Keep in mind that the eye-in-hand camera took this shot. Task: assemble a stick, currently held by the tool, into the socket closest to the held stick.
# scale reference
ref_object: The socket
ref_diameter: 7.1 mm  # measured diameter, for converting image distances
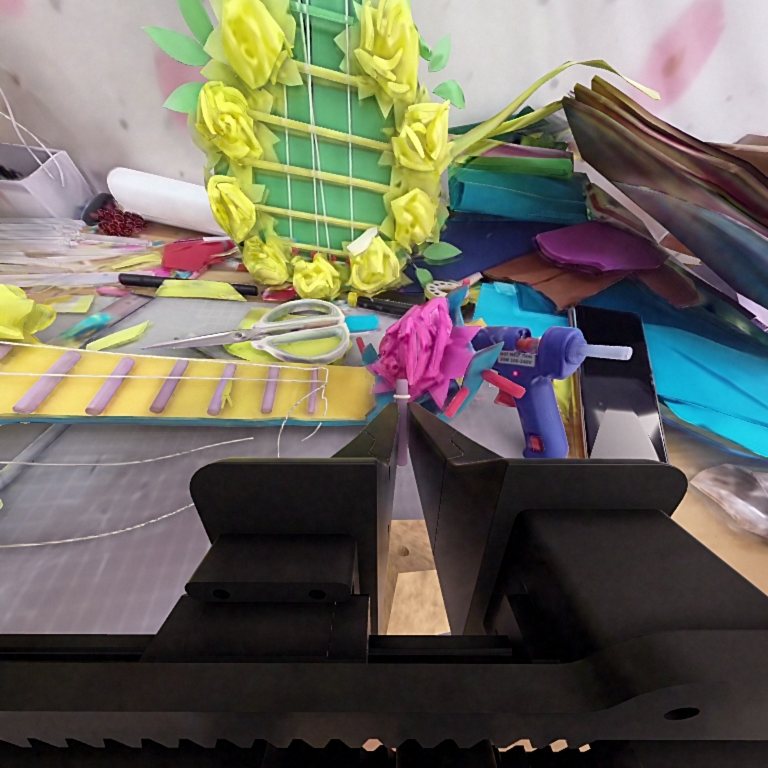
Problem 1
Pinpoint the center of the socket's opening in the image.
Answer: x=401, y=550
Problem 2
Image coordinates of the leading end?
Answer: x=401, y=464
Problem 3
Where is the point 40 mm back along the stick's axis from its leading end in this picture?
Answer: x=402, y=379
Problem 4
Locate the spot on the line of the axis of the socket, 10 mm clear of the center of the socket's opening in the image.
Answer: x=405, y=527
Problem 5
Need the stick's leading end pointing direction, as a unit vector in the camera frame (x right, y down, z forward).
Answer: [0.00, 1.00, 0.02]
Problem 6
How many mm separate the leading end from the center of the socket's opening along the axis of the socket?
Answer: 34.8 mm
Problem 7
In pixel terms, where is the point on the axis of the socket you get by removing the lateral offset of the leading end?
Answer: x=416, y=471
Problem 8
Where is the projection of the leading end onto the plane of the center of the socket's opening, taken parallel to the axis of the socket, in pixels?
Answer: x=387, y=538
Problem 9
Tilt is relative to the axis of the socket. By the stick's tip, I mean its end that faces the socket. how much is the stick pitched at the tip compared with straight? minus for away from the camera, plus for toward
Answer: -5°
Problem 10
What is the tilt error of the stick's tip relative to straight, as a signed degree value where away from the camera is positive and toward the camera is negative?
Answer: +5°
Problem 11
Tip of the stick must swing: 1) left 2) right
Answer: 1
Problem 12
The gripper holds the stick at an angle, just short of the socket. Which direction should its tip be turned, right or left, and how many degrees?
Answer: Left, 10 degrees
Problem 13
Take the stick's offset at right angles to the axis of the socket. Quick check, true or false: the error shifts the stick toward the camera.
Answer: False
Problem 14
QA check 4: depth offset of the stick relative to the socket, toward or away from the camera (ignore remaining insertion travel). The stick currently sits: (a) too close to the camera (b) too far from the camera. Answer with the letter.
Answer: b
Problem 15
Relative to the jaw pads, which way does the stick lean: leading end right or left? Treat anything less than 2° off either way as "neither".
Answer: neither
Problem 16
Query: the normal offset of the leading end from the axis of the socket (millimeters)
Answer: 8.6 mm
